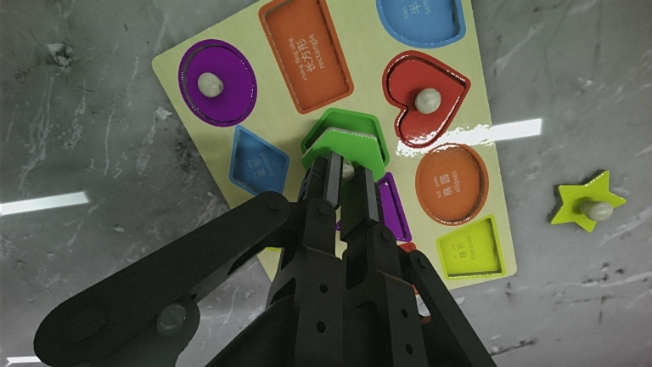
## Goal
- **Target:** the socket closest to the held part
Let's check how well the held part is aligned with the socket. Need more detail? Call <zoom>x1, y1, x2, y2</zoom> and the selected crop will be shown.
<zoom>290, 100, 430, 240</zoom>
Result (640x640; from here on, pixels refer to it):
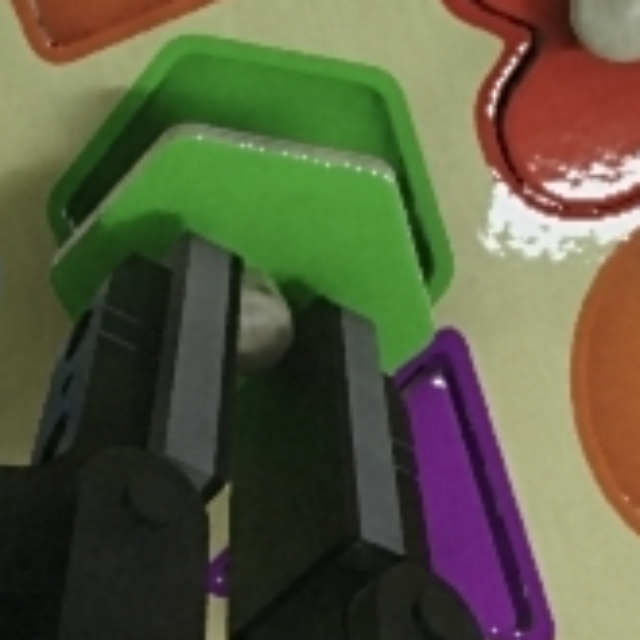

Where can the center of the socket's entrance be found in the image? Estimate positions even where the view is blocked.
(249, 240)

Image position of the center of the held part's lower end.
(244, 289)

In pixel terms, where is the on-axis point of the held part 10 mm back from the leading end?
(244, 337)

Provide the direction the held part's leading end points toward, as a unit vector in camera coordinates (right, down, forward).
[0.06, -0.66, 0.75]

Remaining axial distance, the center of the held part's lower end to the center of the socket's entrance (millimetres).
Hard to tell when looking along the axis: probably 10 to 27 mm. A look from the side would help.

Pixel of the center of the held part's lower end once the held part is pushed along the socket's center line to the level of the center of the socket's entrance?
(245, 265)

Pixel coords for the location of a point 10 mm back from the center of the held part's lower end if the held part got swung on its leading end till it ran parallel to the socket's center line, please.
(244, 309)

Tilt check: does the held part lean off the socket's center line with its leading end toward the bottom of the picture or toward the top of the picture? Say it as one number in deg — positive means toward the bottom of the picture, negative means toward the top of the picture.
-22

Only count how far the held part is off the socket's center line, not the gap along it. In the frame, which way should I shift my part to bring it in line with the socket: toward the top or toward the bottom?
top

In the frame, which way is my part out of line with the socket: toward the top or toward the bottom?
bottom
